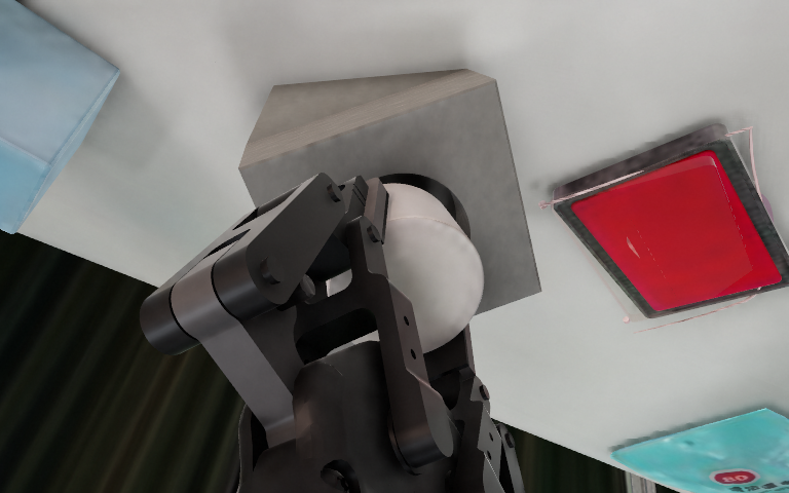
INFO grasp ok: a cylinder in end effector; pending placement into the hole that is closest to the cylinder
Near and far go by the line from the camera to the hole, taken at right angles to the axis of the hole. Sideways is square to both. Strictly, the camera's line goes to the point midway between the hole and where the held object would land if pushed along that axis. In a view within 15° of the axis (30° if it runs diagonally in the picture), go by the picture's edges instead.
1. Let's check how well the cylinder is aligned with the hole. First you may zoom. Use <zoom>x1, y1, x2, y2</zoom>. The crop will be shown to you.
<zoom>220, 60, 540, 380</zoom>
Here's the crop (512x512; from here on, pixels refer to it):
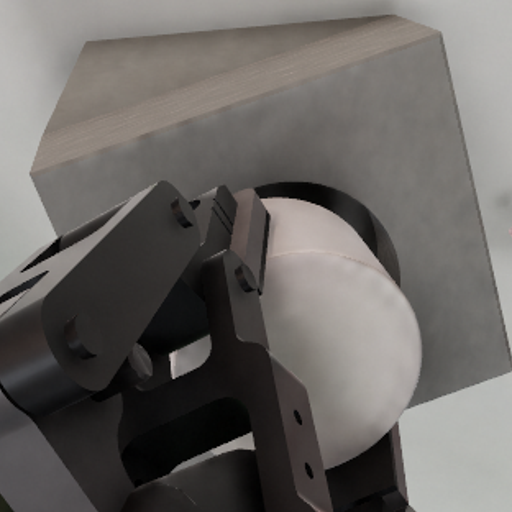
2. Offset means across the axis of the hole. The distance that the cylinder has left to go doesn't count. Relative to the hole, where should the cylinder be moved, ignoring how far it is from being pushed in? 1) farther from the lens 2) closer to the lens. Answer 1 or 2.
1
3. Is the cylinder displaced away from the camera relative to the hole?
No
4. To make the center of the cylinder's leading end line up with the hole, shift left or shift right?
Right
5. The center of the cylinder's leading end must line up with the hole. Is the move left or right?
Right
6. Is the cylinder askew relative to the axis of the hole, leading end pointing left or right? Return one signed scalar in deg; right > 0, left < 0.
0
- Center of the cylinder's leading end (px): (271, 300)
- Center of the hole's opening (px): (287, 294)
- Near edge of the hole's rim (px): (244, 191)
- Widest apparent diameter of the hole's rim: 232 px
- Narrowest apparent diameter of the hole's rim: 210 px
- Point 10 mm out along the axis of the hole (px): (295, 310)
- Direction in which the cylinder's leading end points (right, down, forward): [-0.18, -0.40, 0.90]
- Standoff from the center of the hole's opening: 3.3 mm
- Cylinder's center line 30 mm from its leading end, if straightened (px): (292, 354)
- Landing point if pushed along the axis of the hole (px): (269, 295)
